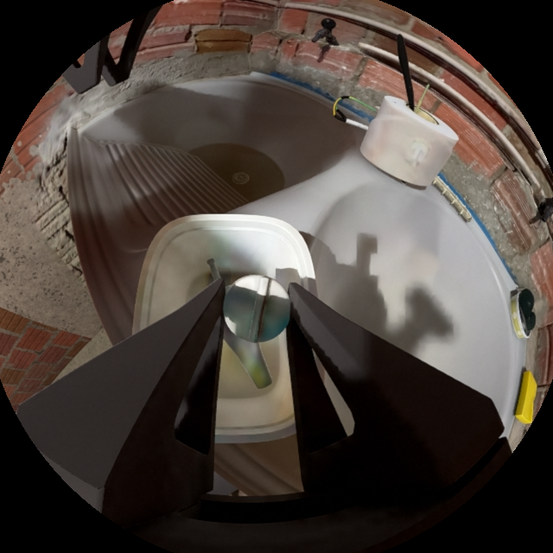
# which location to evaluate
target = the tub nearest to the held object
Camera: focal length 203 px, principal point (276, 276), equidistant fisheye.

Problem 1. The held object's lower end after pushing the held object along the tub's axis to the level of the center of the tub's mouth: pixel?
(254, 310)
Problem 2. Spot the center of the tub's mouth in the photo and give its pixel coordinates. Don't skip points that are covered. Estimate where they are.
(224, 317)
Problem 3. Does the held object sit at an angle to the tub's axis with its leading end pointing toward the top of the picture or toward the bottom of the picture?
up
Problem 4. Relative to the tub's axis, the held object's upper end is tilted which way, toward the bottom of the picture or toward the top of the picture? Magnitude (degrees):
down, 19 degrees
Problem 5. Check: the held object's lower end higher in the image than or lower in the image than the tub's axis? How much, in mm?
higher, 4 mm
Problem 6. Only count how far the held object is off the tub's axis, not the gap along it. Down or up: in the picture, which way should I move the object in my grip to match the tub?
down
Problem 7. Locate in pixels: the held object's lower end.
(255, 306)
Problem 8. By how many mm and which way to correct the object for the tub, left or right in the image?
13 mm left
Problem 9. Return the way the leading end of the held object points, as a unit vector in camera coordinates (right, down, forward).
[-0.21, 0.06, 0.97]
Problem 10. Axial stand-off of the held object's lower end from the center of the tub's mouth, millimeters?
Hard to tell from nearly end-on: roughly 0 to 9 mm. A side view would settle it.
